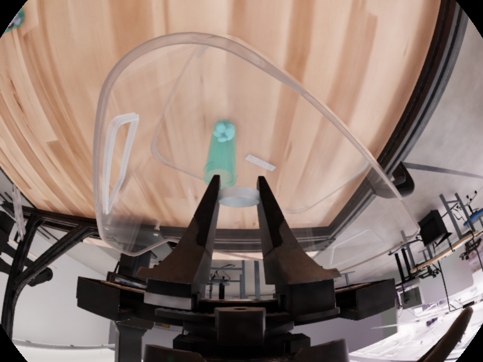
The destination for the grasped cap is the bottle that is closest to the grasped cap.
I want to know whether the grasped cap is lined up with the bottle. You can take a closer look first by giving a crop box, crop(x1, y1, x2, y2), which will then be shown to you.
crop(180, 130, 300, 250)
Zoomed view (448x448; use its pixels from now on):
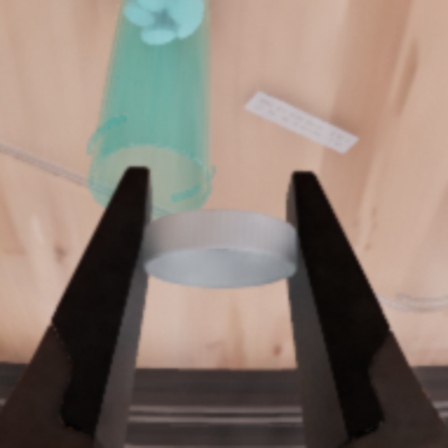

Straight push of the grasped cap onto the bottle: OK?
Not yet. Tilt the grasped cap's rear end 19° towards the camera, pivoting on its leading end. Shift the grasped cap 13 mm left and 1 mm away from the camera. Then slide it straight on.

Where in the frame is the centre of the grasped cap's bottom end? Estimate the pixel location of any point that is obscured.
(220, 234)

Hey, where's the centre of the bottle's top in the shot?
(149, 186)

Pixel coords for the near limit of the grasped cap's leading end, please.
(225, 207)

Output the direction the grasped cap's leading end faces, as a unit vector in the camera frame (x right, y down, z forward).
[0.01, -0.93, 0.37]

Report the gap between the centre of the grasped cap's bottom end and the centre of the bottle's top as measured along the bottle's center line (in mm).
11

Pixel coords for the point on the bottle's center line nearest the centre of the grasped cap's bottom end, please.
(145, 234)

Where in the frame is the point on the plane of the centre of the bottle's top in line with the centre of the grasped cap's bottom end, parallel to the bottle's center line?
(220, 185)
